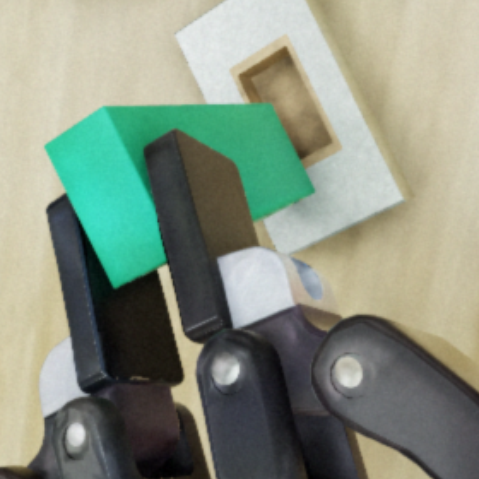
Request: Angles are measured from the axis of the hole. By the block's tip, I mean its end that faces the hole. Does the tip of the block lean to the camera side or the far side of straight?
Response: It leans to the far side, by 2°.

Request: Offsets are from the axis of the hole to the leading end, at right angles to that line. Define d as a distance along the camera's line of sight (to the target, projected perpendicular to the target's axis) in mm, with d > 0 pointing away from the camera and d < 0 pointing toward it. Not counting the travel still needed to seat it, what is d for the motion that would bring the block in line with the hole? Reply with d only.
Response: -2.1

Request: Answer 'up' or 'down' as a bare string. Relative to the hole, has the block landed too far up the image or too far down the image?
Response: down

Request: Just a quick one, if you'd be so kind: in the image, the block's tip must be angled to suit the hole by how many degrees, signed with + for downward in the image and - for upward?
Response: +3°
